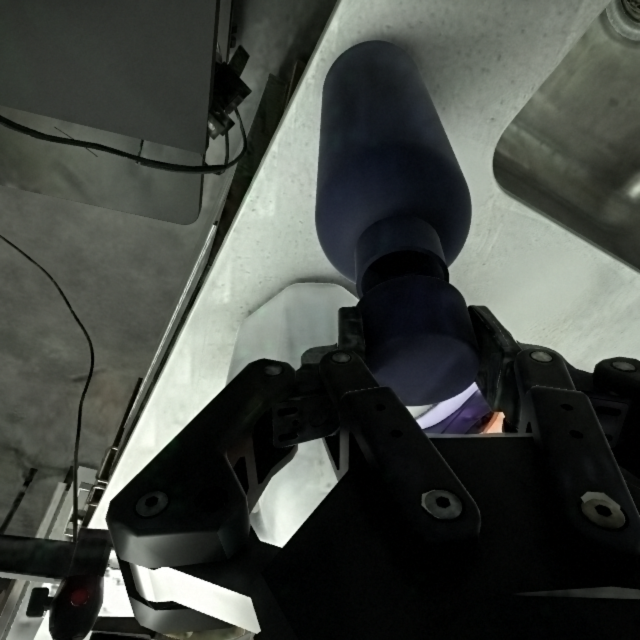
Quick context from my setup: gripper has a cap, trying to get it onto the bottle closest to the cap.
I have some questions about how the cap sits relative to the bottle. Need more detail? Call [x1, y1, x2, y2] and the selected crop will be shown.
[310, 220, 510, 420]
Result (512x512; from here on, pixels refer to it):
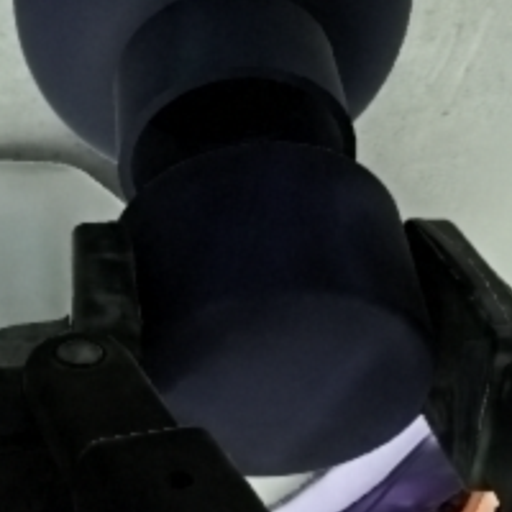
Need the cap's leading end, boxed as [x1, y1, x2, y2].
[109, 138, 399, 334]
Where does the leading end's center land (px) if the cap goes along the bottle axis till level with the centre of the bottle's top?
[242, 182]
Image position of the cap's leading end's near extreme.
[235, 140]
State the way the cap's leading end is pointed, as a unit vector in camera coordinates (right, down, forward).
[0.01, -0.74, 0.68]
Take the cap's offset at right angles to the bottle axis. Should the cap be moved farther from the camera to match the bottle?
No
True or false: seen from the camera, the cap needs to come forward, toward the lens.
True
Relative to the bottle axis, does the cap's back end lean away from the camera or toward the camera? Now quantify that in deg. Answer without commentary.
3° away
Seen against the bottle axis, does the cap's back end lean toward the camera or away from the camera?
Away
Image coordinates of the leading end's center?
[252, 245]
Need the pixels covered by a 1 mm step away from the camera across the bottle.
4.9
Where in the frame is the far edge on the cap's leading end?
[266, 332]
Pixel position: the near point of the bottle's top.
[220, 67]
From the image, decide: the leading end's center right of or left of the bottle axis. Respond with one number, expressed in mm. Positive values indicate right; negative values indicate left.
0
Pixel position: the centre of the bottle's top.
[236, 163]
